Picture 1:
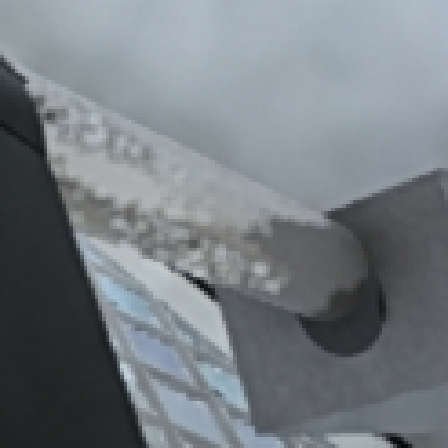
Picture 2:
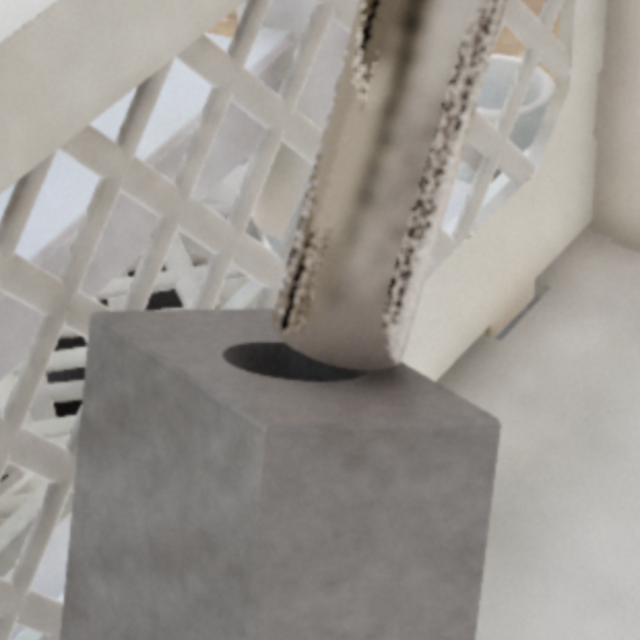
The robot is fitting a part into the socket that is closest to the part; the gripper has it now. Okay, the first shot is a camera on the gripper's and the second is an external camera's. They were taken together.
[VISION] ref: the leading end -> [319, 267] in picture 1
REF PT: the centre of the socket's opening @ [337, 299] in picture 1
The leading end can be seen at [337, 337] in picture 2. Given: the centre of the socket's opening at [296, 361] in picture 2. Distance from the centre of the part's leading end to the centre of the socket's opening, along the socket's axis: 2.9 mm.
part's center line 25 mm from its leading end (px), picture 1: [252, 238]
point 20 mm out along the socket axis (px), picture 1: [260, 293]
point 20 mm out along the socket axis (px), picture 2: [314, 189]
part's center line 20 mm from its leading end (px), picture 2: [382, 180]
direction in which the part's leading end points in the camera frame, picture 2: [-0.27, 0.88, 0.38]
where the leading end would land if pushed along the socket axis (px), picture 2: [335, 361]
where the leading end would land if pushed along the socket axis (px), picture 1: [330, 268]
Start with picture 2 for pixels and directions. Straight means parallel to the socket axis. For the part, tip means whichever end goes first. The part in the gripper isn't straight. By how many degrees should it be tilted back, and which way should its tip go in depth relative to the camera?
11°, tip toward the camera
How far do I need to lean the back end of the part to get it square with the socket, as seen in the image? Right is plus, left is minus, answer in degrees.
-9°
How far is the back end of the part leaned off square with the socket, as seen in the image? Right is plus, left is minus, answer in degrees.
9°
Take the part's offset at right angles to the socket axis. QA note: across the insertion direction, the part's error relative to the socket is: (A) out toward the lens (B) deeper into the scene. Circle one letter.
B
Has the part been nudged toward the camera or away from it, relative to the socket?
Away from it
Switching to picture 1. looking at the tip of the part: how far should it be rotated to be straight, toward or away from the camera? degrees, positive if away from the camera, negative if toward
-12°
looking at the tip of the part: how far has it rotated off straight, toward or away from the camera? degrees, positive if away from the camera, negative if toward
+12°
